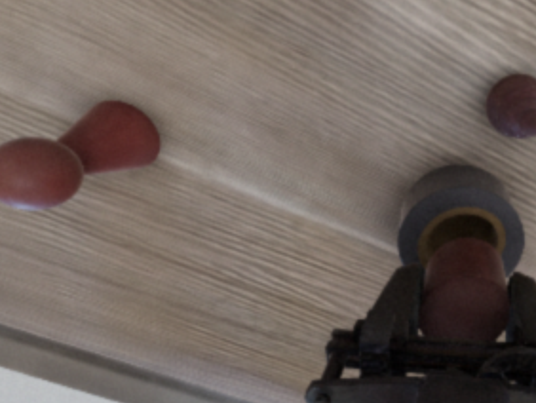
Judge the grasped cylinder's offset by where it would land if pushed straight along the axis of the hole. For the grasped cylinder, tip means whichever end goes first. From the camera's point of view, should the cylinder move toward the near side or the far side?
Toward the near side.

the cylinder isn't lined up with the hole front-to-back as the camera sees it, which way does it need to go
forward, toward the camera

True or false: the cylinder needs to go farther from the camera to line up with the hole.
False

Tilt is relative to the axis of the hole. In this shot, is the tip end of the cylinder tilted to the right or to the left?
It's tilted to the right.

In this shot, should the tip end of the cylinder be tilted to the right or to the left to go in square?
It should be tilted to the left.

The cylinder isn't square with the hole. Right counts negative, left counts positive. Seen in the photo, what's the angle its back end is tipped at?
4°

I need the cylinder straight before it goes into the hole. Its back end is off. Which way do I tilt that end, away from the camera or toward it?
Away from the camera.
